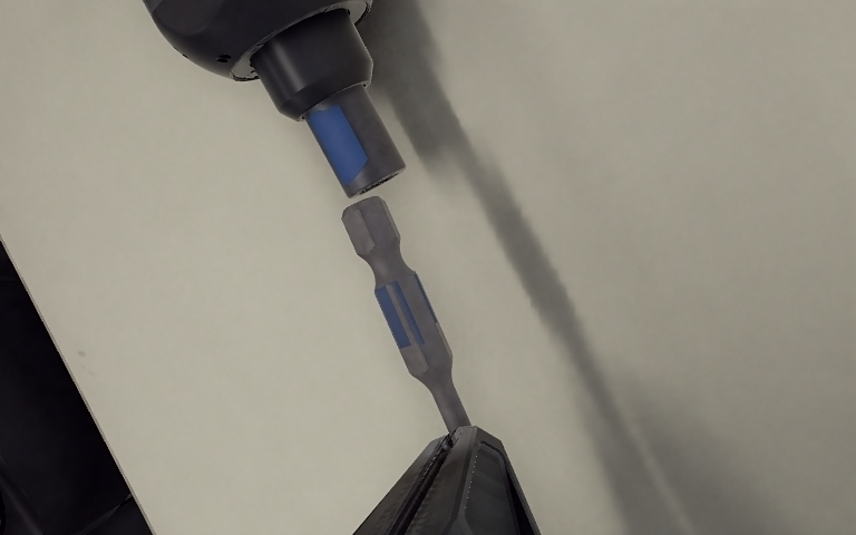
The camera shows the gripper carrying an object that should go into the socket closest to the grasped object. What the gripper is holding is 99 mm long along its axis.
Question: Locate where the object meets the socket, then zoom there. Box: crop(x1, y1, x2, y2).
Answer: crop(200, 150, 480, 430)
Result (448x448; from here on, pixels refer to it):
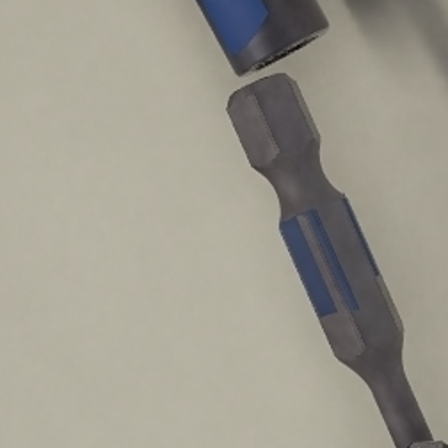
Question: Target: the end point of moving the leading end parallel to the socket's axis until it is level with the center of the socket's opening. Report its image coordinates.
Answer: x=247, y=68
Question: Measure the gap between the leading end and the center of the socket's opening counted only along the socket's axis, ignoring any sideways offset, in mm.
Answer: 1.6 mm
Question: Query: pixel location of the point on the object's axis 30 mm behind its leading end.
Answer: x=391, y=389
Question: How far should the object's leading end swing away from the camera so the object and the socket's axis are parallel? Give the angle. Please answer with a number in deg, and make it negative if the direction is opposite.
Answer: -4
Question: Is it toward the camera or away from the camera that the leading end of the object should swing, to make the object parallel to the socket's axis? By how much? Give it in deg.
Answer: toward, 4 degrees
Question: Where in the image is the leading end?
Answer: x=256, y=84
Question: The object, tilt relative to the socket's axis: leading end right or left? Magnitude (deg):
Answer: right, 5 degrees
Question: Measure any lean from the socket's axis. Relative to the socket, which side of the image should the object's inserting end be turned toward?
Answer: Left
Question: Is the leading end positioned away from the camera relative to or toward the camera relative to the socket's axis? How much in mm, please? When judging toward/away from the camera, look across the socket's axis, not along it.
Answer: Unclear from this view: somewhere between 14.0 mm toward and 1.0 mm toward. A closer look or another angle would help.
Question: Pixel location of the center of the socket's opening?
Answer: x=285, y=53
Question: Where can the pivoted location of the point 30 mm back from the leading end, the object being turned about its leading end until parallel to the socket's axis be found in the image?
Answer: x=413, y=373
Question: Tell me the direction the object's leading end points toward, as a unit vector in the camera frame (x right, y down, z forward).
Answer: [-0.40, -0.91, 0.01]
